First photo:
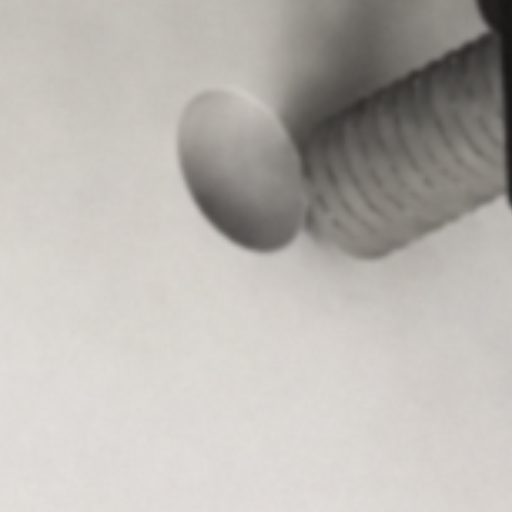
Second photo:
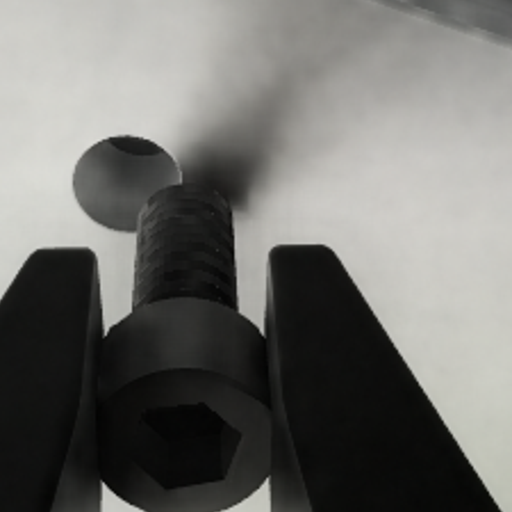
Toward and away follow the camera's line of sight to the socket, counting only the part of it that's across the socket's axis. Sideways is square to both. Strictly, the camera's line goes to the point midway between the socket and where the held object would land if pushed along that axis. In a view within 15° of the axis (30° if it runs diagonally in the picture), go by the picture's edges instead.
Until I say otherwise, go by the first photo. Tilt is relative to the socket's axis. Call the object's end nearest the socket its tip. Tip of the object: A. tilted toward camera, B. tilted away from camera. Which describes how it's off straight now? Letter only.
A
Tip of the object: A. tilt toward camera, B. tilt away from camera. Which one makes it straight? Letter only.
B
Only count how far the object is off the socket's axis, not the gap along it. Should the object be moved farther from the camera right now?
No
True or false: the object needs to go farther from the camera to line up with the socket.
False
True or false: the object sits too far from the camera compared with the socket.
True
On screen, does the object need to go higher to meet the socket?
Yes
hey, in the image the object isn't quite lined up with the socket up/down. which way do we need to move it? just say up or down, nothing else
up
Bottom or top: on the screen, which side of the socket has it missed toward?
bottom
